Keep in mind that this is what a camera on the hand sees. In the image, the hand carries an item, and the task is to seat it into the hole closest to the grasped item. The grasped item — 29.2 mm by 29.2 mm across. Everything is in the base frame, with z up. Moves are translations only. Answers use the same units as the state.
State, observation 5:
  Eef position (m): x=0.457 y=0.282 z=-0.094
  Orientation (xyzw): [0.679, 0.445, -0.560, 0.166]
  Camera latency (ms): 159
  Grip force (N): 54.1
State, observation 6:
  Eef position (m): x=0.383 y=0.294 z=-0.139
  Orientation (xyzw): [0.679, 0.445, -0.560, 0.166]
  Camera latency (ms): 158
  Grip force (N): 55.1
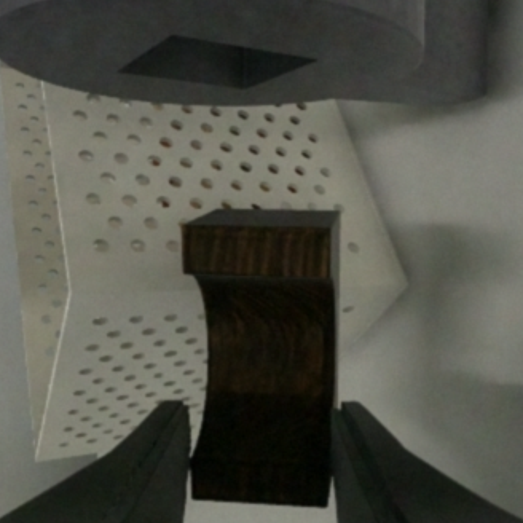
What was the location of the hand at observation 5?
x=0.457 y=0.282 z=-0.094
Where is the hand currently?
x=0.383 y=0.294 z=-0.139
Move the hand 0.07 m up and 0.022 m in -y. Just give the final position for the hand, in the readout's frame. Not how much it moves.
x=0.383 y=0.272 z=-0.069
